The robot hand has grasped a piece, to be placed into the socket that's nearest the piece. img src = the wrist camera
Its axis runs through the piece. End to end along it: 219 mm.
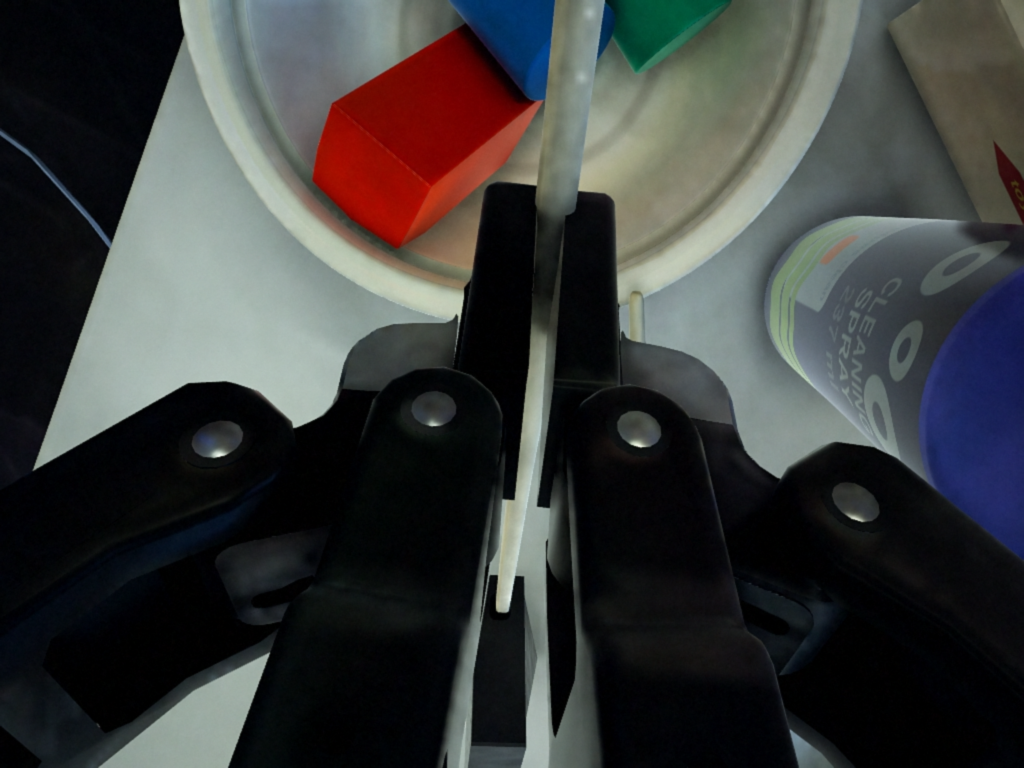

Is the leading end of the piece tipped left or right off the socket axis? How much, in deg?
right, 1°
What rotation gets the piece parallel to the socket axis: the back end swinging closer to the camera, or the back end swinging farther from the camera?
farther
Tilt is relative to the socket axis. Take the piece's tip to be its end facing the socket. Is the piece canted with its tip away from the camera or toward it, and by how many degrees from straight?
Tip away from the camera, 4°
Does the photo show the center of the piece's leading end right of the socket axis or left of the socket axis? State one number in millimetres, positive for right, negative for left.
0
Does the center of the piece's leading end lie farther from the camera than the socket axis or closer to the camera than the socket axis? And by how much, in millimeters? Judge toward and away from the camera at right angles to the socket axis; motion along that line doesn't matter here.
0 mm
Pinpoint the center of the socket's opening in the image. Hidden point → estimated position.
(500, 606)
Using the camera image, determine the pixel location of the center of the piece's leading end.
(502, 602)
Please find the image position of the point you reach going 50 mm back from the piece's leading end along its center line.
(515, 497)
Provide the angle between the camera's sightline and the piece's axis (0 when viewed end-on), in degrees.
23°
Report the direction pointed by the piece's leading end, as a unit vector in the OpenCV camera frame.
[-0.06, 0.63, 0.78]
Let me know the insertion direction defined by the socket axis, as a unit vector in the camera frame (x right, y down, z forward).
[-0.08, 0.68, 0.73]
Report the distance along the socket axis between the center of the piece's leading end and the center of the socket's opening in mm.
3 mm
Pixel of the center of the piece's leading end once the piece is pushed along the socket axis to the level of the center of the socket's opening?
(501, 608)
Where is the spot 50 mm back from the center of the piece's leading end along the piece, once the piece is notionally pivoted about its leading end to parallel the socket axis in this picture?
(521, 483)
